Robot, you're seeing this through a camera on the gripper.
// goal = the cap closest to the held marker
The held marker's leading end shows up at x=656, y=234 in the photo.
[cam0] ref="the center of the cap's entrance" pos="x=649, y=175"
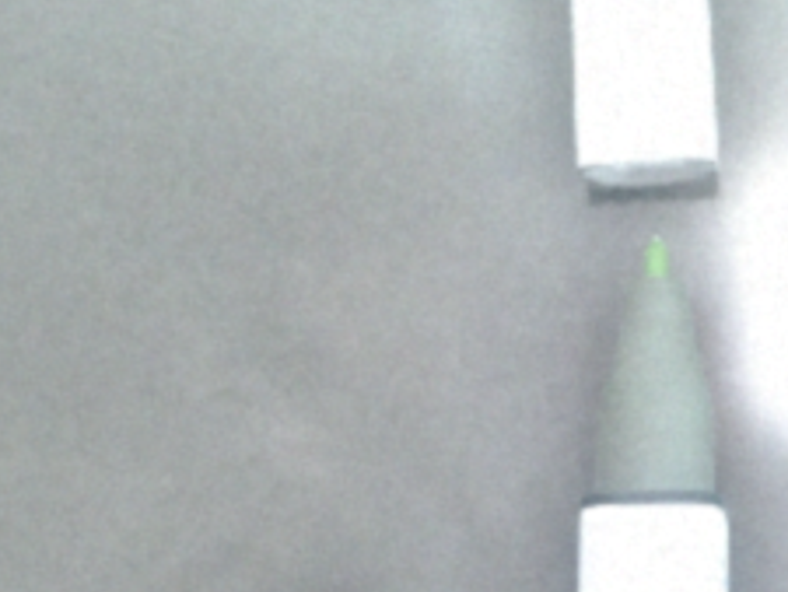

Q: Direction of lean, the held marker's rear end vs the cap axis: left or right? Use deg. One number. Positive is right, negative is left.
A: -3
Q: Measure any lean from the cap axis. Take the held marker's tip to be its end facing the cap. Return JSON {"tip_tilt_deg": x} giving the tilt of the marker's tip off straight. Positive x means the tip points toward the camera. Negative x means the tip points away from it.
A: {"tip_tilt_deg": -16}
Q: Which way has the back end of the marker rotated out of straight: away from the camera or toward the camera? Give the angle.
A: Toward the camera, 16°
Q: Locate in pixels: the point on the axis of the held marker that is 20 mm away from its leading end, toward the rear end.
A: x=656, y=416
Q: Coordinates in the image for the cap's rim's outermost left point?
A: x=589, y=177
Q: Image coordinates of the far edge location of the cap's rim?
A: x=650, y=186
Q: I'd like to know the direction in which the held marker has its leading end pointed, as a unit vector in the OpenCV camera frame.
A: [0.00, -0.98, 0.22]
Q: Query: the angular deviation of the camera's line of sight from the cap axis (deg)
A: 79°
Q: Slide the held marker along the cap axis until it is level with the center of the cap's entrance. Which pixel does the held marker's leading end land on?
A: x=654, y=175
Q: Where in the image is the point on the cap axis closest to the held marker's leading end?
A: x=652, y=234
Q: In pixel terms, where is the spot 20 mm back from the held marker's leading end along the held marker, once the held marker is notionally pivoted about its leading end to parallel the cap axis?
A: x=666, y=424
